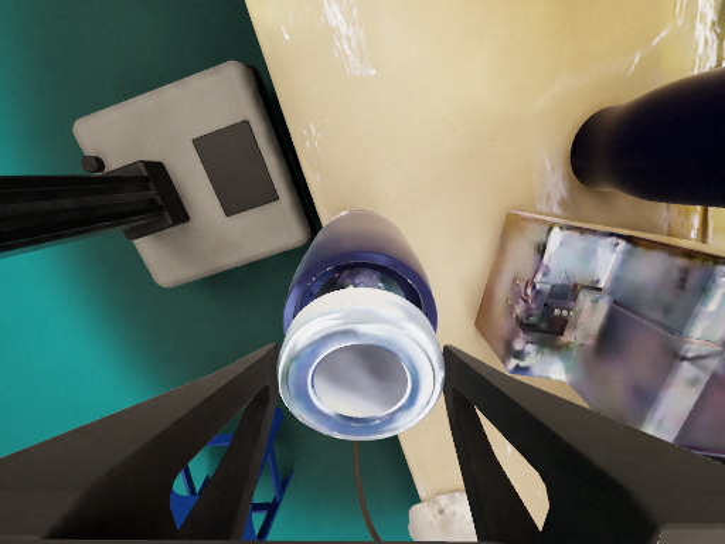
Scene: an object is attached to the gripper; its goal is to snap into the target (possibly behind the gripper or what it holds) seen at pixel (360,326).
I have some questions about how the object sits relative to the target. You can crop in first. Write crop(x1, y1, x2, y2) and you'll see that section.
crop(270, 230, 510, 470)
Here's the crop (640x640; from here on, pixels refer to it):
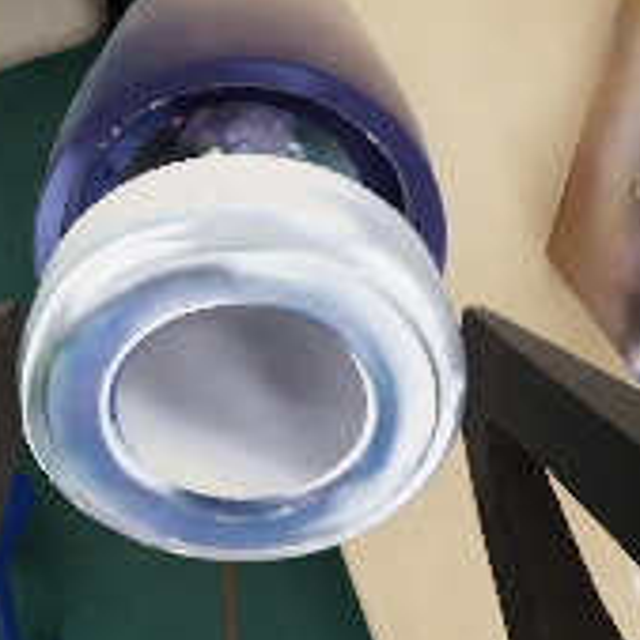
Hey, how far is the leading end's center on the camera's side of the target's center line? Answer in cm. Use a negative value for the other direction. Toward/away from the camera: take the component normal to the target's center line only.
-0.06
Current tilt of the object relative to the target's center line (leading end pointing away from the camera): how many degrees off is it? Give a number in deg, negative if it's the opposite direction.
-6.2
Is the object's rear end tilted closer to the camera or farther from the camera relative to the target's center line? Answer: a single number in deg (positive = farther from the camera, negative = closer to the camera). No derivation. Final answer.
+6.2
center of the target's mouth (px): (240, 257)
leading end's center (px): (242, 337)
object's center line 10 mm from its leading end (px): (241, 384)
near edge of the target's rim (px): (241, 84)
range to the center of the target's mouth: 14.8 cm
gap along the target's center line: 2.40 cm
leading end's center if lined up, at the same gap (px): (240, 333)
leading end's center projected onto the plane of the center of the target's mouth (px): (242, 260)
